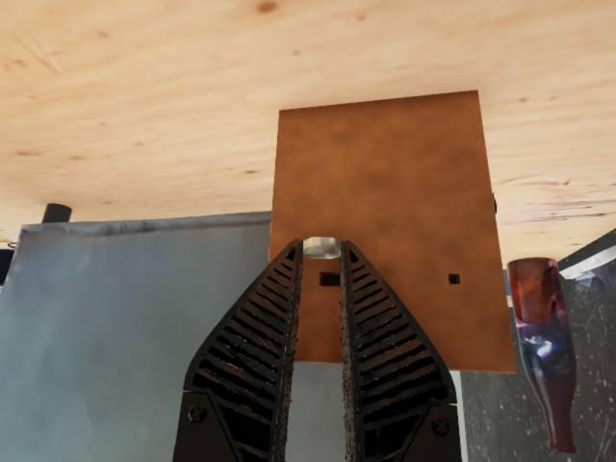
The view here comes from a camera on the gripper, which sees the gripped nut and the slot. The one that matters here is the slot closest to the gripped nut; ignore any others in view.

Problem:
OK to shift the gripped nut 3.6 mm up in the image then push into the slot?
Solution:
No. That move goes the wrong way. Swing the gripped nut's rear end 11° left, pivoting on its leading end. Move the gripped nut 3.6 mm down in the image. Then guide it straight in.

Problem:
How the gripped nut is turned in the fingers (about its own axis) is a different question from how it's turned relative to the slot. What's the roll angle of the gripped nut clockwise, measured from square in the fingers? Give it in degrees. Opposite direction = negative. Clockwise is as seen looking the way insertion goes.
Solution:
-1

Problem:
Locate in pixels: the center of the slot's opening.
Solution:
[334, 278]

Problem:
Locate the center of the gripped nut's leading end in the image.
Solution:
[321, 252]

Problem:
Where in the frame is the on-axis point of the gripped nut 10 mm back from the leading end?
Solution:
[322, 245]

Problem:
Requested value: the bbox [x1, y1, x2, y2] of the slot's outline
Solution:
[319, 272, 350, 285]

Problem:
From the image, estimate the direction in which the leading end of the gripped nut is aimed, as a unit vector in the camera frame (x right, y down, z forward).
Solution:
[0.02, 0.28, 0.96]

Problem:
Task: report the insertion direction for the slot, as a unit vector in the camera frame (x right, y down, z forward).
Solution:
[0.20, 0.31, 0.93]

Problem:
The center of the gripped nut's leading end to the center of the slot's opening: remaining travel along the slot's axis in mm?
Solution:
Hard to tell from nearly end-on: probably 32 to 49 mm. A look from the side would settle it.

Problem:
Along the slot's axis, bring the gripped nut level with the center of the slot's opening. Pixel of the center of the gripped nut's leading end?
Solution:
[334, 271]

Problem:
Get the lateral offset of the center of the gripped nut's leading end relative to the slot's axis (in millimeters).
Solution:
3.6 mm
